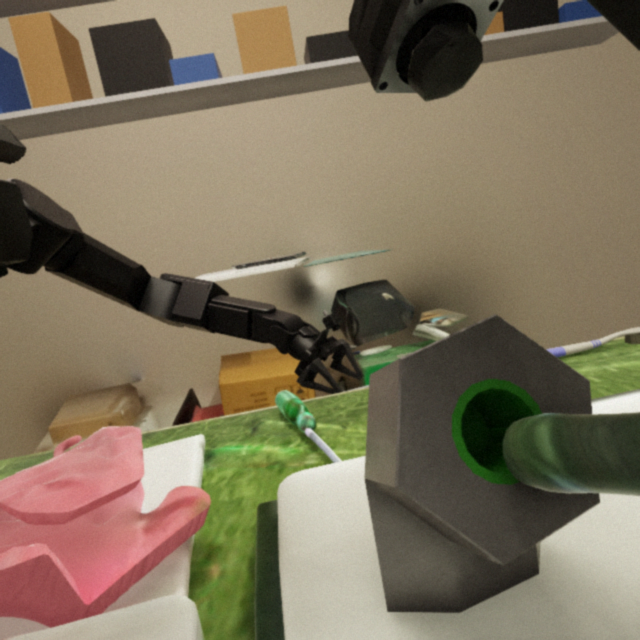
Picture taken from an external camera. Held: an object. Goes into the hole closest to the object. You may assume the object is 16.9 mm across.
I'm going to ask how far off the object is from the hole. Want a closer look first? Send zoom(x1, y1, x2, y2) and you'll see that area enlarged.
zoom(350, 320, 640, 610)
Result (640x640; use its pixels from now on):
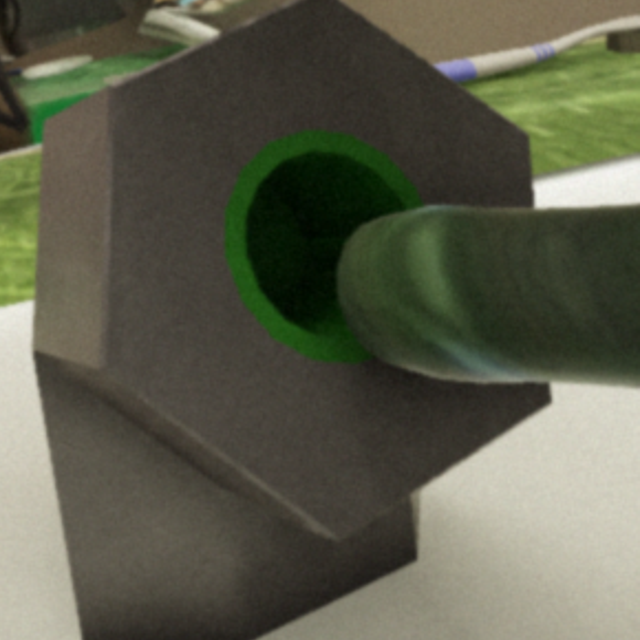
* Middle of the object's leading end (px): (381, 290)
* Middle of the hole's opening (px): (331, 243)
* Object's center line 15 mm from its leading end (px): (496, 292)
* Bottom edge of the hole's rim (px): (342, 341)
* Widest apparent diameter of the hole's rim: 195 px
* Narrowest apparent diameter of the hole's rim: 165 px
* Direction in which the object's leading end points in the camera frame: [-0.32, 0.26, 0.91]
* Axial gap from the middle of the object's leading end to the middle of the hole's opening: 6.7 mm
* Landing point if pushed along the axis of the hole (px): (347, 289)
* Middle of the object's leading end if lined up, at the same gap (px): (364, 241)
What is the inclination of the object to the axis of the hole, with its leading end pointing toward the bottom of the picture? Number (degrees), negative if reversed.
0
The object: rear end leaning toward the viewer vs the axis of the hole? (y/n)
No
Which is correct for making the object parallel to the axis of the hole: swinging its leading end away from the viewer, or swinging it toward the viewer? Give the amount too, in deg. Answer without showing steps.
9° away
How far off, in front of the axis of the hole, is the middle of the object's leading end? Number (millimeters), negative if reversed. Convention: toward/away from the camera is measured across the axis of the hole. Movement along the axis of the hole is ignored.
-1.3
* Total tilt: 9°
